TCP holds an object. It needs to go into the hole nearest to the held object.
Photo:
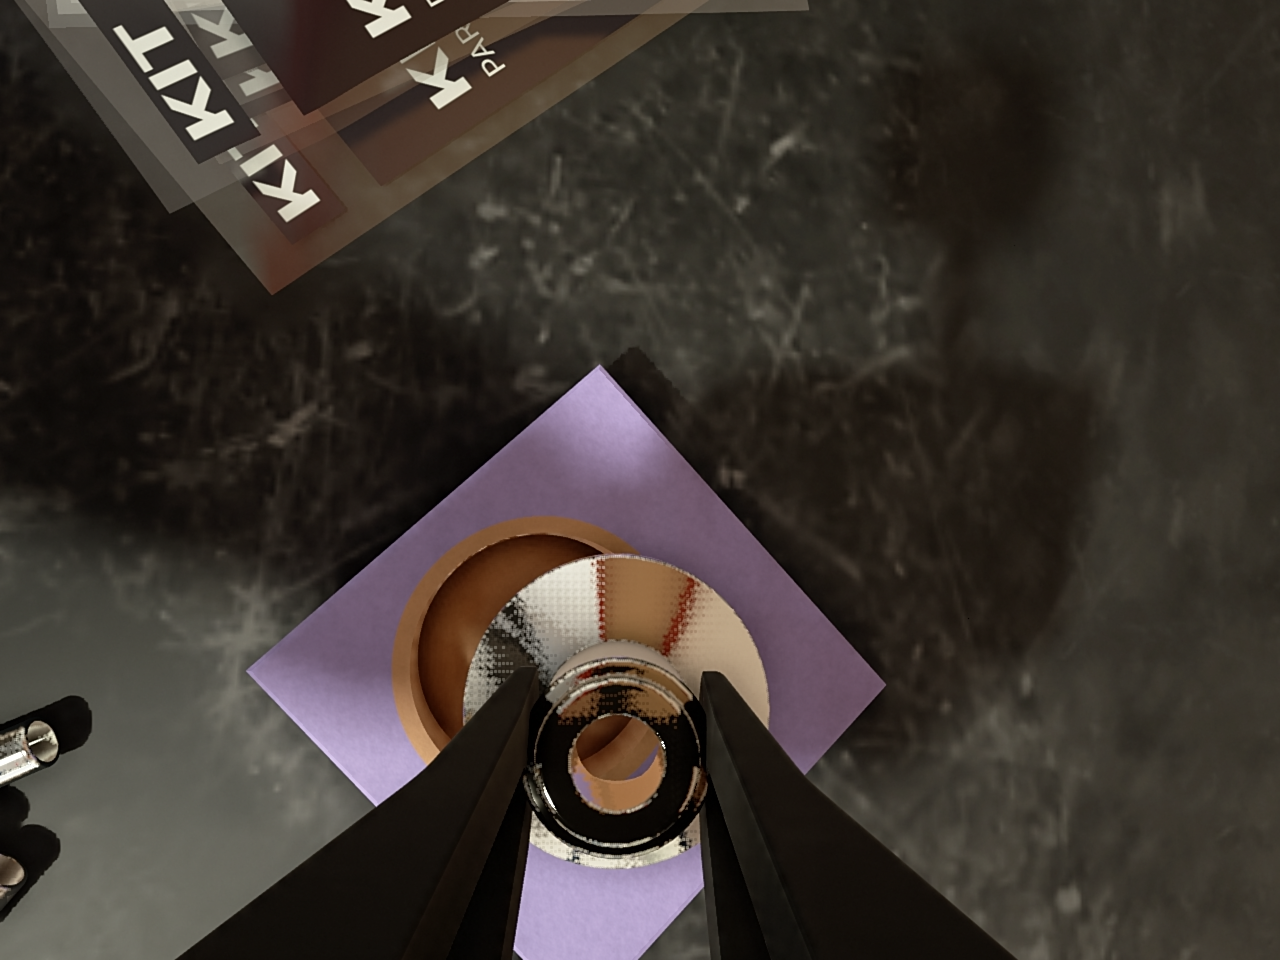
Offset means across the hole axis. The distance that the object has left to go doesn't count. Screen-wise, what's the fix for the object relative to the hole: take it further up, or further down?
Take it further up on the screen.
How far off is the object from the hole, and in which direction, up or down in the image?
4.3 mm down
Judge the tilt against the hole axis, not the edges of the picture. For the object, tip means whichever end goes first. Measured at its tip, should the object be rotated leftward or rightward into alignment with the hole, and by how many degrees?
Leftward, 9.3°
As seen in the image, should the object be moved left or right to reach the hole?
Left
